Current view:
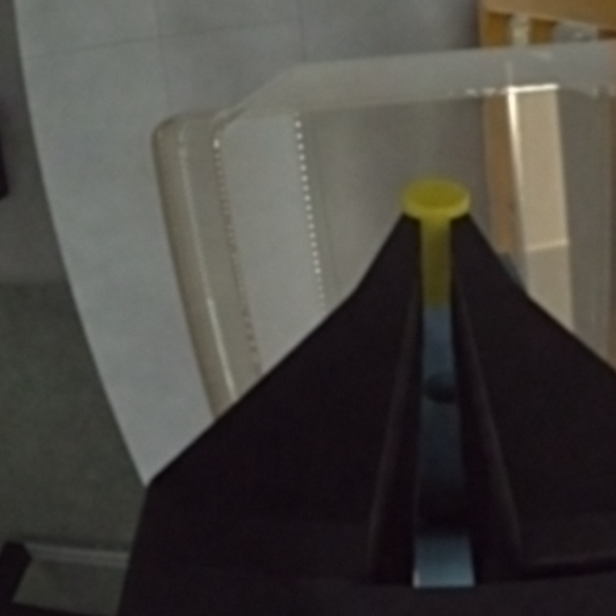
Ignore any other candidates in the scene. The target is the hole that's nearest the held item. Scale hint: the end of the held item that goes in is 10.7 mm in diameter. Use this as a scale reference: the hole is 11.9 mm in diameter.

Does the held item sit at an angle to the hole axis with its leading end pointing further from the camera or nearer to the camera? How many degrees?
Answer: 10 deg further
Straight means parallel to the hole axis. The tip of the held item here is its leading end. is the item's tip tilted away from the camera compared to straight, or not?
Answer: yes
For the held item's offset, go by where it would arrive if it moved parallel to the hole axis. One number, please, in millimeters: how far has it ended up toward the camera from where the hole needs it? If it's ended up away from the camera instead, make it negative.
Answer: +1.4 mm
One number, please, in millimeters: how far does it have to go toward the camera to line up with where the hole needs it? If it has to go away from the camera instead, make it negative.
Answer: -1.4 mm
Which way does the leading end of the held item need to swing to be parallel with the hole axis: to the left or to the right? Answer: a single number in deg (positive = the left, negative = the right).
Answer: -4
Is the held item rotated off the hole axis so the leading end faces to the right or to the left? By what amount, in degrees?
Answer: 4 deg left
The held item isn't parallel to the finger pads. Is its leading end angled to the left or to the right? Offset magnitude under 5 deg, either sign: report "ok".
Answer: ok
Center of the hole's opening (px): [449, 387]
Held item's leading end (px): [432, 302]
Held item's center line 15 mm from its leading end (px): [434, 237]
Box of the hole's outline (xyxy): [421, 371, 477, 404]
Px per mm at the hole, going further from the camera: 2.7
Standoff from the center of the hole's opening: 0.0214 m
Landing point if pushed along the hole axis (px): [438, 391]
